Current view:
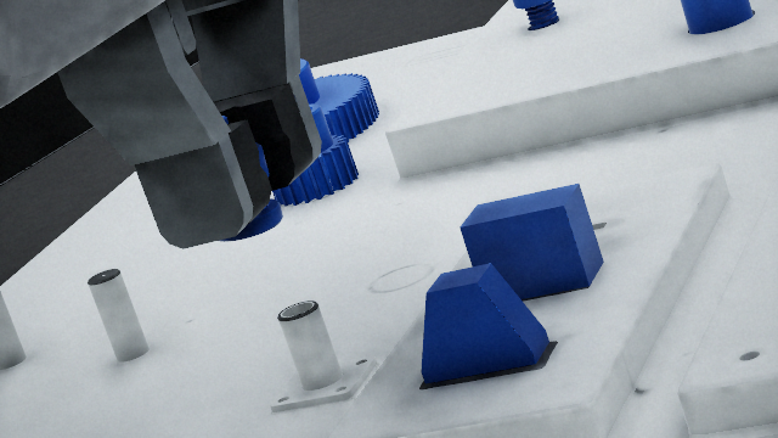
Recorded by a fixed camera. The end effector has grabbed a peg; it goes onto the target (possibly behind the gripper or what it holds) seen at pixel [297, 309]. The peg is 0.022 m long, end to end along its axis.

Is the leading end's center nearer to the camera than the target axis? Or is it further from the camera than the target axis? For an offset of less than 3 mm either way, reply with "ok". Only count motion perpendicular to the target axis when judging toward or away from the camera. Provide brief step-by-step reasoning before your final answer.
Leading end at (246, 228), target at (297, 309)
Gap along the axis ≈ 18.4 mm
Pushed straight on, it lands at (278, 314)
Its miss has a component of 1.6 px further from the camera
Scale that way ≈ 1.5 px/mm
Offset = 1.6 / 1.5 = 1.1 mm
=> ok
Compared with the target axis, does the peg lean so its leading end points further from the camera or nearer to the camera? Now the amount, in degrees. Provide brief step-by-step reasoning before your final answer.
If it were straight, the peg would be seen about 75° from end-on
It's seen about 74° from end-on
Its rear end leans 75 - 74 = 1° nearer to the camera, so its leading end points further from the camera
=> Further, 1 degree
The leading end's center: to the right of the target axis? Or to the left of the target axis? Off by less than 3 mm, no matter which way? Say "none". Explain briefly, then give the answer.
Leading end at (246, 228), target at (297, 309)
Gap along the axis ≈ 18.4 mm
Pushed straight on, it lands at (278, 314)
Its miss has a component of 19.8 px to the left
Scale that way ≈ 5.18 px/mm
Offset = 19.8 / 5.18 = 3.8 mm
=> Left
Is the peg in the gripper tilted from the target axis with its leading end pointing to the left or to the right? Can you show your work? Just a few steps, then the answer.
Leading end at (246, 228)
10 mm back along its center line: (233, 179)
If it were straight, that would be at (229, 180)
The difference has a component of 3.8 px to the right
At about 5.27 px/mm, that's 3.8 / 5.27 = 0.7 mm
Its rear end leans asin(0.7 / 10) = 4° that way, so its leading end points to the left
=> Left
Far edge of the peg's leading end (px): (243, 218)
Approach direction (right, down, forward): [0.31, 0.91, 0.27]
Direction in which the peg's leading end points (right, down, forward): [0.24, 0.93, 0.28]
